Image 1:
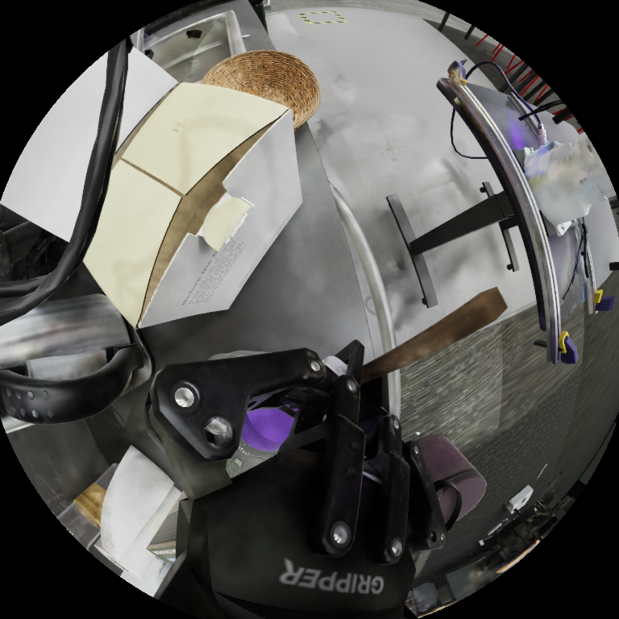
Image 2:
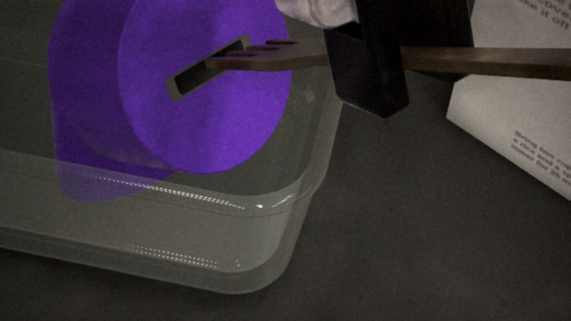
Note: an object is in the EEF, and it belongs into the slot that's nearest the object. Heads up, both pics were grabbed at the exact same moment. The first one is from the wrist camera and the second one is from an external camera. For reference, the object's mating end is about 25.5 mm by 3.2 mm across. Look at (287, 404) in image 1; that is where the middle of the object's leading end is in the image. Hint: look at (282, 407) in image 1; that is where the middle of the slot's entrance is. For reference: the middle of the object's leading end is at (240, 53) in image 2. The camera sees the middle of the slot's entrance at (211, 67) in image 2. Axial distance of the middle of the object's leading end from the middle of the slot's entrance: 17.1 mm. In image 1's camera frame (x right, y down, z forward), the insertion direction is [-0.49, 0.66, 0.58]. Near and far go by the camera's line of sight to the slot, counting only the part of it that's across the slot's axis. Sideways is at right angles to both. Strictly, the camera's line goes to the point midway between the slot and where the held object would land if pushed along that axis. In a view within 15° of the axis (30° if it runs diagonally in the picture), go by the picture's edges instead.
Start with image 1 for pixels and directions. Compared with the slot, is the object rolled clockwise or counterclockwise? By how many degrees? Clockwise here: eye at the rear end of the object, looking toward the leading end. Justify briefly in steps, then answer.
Across its leading end, its midline runs from (277, 393) to (297, 414)
Matched to the slot, that would run from (276, 395) to (298, 412)
So it's rolled about 10° clockwise
=> 10 degrees clockwise

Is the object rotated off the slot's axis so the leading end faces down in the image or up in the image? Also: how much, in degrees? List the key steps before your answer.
Leading end at (287, 404)
50 mm back along its center line: (326, 389)
If it were straight, that would be at (319, 377)
The difference has a component of 14.1 px down in the image
At about 1.48 px/mm, that's 14.1 / 1.48 = 9.5 mm
Its rear end leans asin(9.5 / 50) = 11° that way, so its leading end points up in the image
=> 11 degrees up

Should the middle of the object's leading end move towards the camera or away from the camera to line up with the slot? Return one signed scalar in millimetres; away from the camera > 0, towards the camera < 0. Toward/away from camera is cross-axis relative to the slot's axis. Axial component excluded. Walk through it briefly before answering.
Image 1: leading end at (287, 404), slot at (282, 407)
Image 2: leading end at (240, 53), slot at (211, 67)
Let g be the gap along the axis, d the offset away from image 1's camera, and s the offset downward in image 1
s ≈ 1.2 mm
In image 1 it looks 4.9 mm out along the axis: 0.53 g + 0.85 d = 4.9
In image 2 it looks -4.6 mm across the axis (down is positive): 0.99 d + 0.15 s = -4.6
Solving: g = 17.0 mm, d = -4.8 mm
=> +4.8

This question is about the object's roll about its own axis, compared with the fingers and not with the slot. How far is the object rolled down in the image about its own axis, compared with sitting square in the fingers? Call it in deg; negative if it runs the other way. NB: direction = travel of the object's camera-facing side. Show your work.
Across its leading end, its midline runs from (277, 393) to (297, 414)
Square in the fingers, that would run from (276, 395) to (298, 413)
So it's rolled about 8° up in the image
=> -8
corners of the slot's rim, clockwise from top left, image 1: (270, 395), (296, 412), (294, 418), (267, 401)
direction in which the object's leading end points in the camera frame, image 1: [-0.59, 0.50, 0.64]
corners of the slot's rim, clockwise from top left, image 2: (173, 77), (240, 38), (246, 57), (180, 96)
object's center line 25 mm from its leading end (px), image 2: (279, 54)
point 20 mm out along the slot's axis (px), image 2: (250, 69)
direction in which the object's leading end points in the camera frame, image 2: [-0.49, -0.09, 0.87]
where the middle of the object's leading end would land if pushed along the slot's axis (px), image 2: (206, 52)
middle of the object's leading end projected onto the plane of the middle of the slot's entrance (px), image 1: (279, 410)

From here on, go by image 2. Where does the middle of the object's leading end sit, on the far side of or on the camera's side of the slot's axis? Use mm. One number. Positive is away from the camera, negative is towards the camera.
-1.9

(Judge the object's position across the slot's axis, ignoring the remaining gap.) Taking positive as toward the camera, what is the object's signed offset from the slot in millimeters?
+1.9 mm

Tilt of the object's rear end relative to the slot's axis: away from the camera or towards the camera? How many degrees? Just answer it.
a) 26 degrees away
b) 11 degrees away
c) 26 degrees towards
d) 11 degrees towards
d

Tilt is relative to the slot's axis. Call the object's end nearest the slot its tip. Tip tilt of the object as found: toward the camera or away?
As found, the tip is tilted 11° away from the camera.
